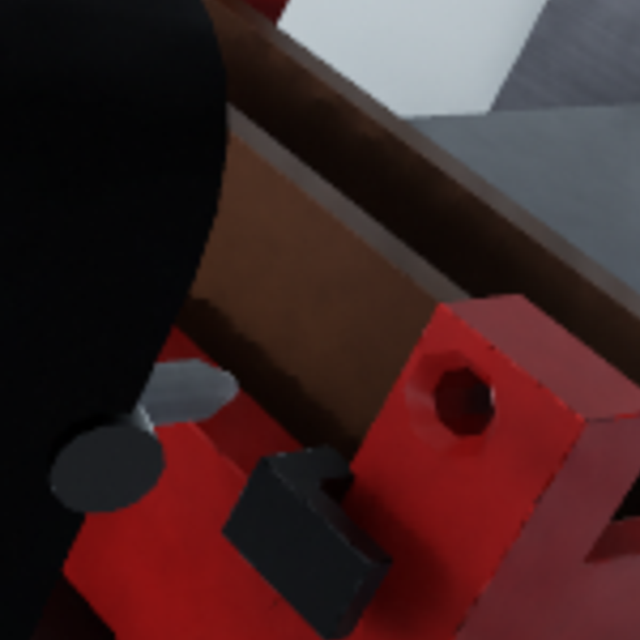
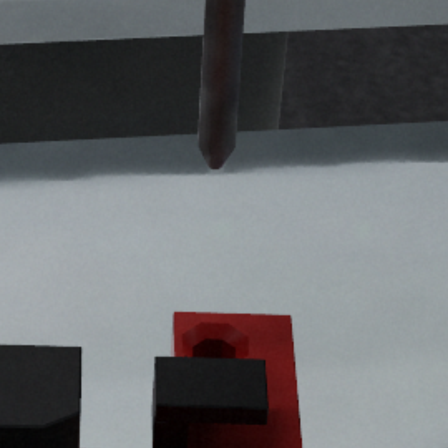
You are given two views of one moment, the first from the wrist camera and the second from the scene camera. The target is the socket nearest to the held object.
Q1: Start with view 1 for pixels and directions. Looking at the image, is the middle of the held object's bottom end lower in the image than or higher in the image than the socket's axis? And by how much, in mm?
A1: 5.2 mm higher
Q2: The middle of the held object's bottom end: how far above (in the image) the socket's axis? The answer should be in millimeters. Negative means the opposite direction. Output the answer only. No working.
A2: 5.2
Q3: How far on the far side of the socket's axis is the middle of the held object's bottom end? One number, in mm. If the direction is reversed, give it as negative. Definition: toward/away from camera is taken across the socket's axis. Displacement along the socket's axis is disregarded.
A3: -2.4
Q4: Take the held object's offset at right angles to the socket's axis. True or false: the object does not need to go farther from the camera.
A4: False
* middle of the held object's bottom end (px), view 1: [231, 385]
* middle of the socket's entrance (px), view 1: [450, 404]
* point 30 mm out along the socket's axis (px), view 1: [251, 436]
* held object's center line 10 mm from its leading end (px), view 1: [155, 394]
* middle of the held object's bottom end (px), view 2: [215, 166]
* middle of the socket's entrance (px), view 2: [215, 344]
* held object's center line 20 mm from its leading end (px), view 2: [221, 65]
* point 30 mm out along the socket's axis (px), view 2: [227, 205]
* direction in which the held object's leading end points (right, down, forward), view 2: [-0.02, 0.76, 0.65]
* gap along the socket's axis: 33.8 mm
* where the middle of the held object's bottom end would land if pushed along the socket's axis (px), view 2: [202, 323]
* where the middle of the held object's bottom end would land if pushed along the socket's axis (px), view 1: [458, 353]
